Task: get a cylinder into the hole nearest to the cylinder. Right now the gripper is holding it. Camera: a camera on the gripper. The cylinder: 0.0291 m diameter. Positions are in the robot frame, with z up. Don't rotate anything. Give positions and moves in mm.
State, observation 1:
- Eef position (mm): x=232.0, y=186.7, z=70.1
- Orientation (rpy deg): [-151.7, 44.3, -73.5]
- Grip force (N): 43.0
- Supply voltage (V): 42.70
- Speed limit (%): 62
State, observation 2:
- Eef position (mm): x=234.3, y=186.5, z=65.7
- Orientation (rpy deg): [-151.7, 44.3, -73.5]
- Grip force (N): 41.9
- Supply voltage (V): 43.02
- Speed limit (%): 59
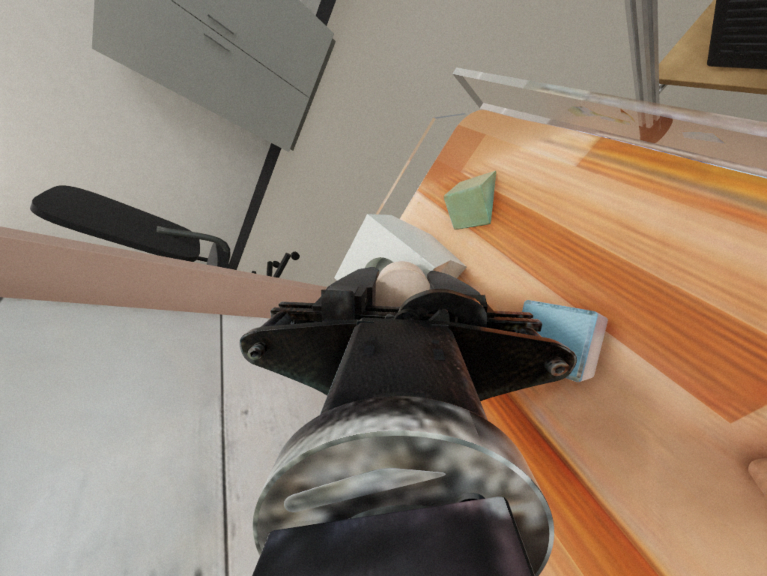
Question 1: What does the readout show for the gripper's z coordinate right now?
65.7 mm
